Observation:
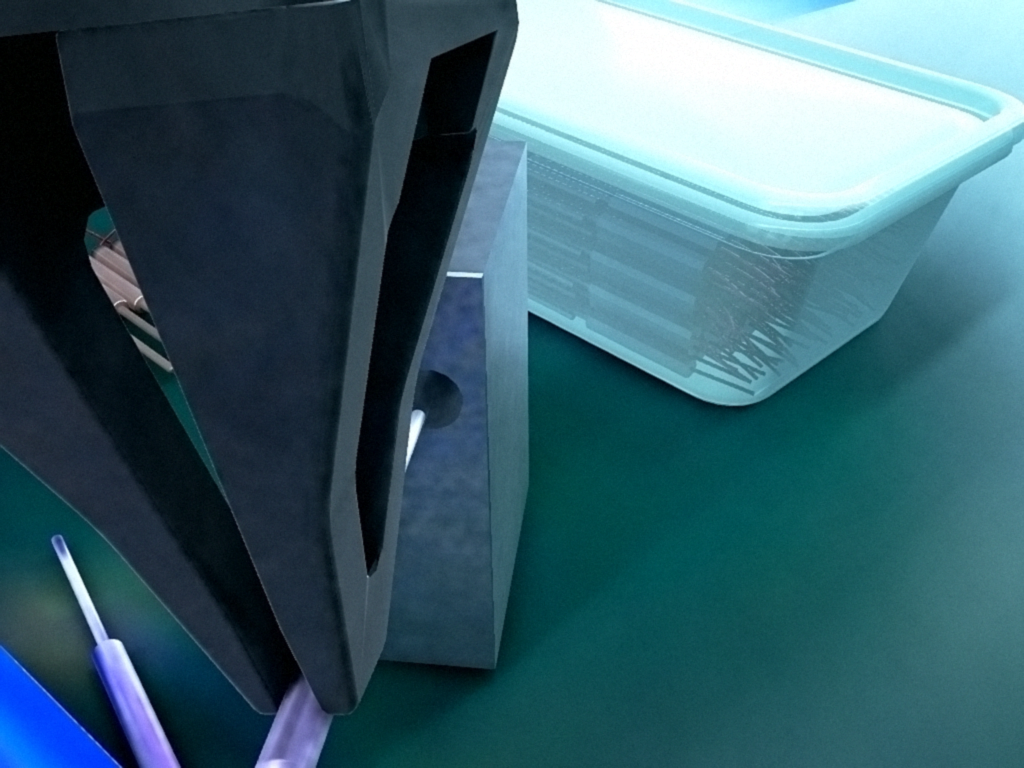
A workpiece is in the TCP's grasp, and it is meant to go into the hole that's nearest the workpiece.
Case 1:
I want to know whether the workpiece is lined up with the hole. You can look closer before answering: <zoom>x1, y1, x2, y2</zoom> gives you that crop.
<zoom>330, 340, 500, 510</zoom>
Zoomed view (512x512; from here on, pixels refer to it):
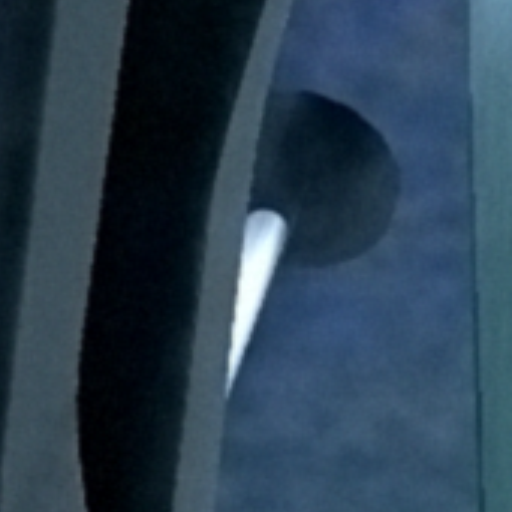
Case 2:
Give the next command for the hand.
It's lined up and straight, so push it straight in.
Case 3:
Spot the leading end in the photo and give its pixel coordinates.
(267, 224)
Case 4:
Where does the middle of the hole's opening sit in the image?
(296, 179)
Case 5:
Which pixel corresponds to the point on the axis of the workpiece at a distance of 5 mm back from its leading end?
(248, 275)
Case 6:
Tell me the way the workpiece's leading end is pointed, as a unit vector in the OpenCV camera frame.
[0.12, -0.51, 0.85]
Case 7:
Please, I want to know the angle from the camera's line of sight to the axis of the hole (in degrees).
35
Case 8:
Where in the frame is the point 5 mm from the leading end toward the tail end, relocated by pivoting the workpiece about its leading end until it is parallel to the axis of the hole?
(248, 277)
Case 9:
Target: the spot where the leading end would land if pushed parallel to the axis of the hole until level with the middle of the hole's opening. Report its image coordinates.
(292, 152)
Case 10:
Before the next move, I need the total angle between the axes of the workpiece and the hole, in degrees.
2
